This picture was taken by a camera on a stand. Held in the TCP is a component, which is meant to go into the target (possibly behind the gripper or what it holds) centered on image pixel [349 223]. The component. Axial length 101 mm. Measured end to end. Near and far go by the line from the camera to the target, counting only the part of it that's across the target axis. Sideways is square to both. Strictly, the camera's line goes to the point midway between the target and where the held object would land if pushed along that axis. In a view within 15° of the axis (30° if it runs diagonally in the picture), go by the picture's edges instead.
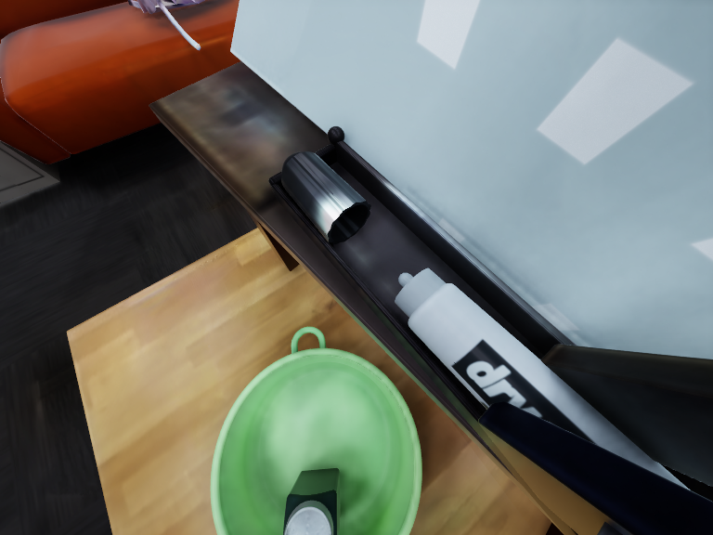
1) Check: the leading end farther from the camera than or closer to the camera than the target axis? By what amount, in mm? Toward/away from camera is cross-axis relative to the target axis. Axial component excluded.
Farther, 1.6 mm

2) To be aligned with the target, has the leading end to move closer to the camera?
Yes

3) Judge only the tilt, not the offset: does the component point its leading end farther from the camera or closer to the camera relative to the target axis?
Farther
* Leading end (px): (400, 274)
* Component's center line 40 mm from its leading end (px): (517, 386)
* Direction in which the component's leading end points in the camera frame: [-0.63, -0.66, 0.41]
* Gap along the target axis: 23.7 mm
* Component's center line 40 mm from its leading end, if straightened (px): (507, 386)
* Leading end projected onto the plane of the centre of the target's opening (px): (352, 224)
